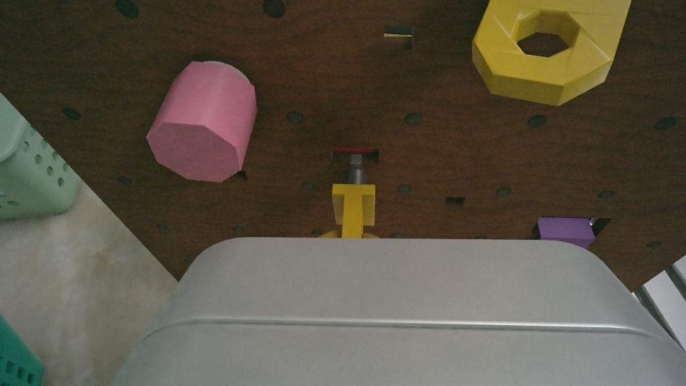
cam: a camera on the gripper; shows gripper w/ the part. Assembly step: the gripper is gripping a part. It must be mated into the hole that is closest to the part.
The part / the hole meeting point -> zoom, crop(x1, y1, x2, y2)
crop(300, 140, 420, 260)
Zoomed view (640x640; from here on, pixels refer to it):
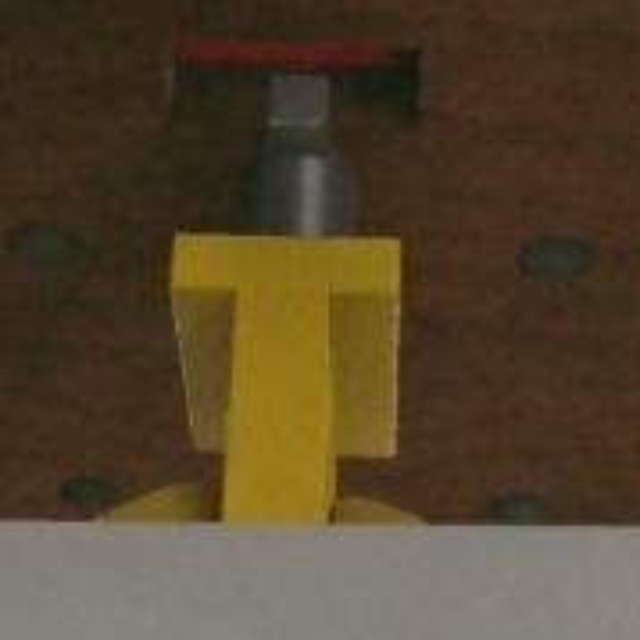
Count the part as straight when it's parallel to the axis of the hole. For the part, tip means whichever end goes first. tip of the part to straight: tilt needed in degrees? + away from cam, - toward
+5°
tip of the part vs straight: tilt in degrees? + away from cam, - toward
-5°
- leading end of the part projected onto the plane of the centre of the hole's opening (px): (303, 90)
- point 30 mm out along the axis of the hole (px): (269, 454)
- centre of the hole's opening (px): (292, 85)
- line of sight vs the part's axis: 57 deg
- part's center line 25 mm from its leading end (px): (285, 465)
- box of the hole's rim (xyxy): [160, 42, 422, 128]
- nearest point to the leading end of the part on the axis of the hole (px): (289, 133)
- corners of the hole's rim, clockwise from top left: (160, 42), (422, 47), (419, 128), (168, 122)
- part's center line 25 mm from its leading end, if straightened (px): (282, 448)
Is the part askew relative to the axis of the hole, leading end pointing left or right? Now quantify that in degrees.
left, 1 deg
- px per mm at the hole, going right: 14.2
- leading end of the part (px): (300, 137)
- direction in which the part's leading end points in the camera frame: [0.06, -0.87, 0.48]
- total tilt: 5 deg
